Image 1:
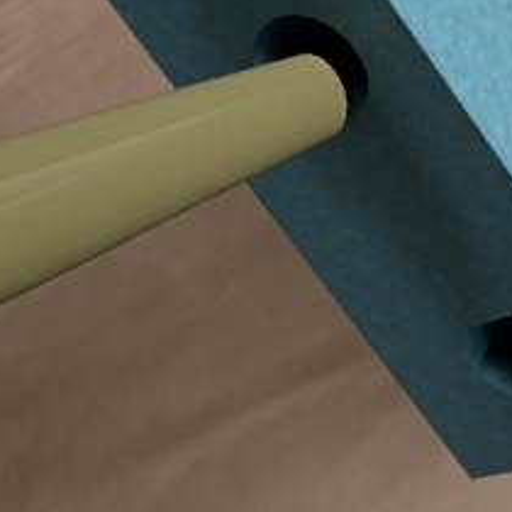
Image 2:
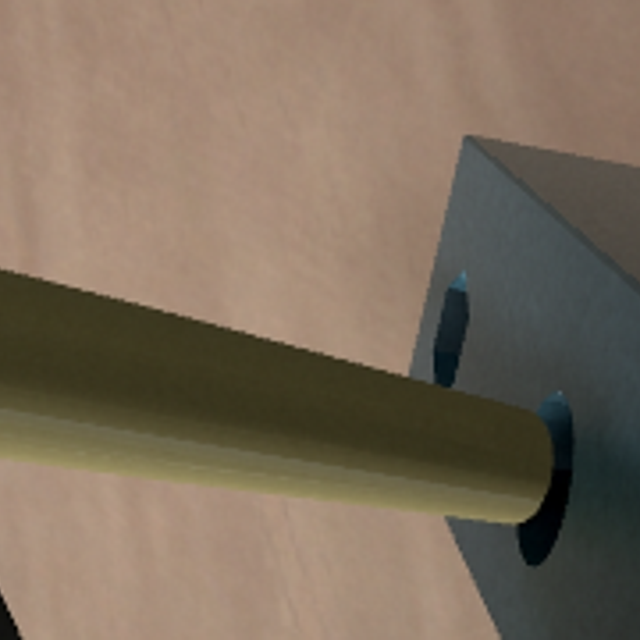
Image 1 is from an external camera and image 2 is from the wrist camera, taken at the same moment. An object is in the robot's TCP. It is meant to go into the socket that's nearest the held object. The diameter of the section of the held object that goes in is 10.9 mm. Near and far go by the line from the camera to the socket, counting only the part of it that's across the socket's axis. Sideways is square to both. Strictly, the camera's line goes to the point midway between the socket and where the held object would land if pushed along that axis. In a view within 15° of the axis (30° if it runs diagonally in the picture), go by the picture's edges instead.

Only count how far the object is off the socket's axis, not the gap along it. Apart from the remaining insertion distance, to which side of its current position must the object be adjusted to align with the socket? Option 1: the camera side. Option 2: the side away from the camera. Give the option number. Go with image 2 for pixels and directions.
1
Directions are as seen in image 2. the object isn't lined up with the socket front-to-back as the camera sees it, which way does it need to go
forward, toward the camera
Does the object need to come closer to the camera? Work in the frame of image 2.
Yes.
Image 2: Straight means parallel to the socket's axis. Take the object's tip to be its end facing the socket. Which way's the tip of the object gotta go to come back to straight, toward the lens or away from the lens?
Toward
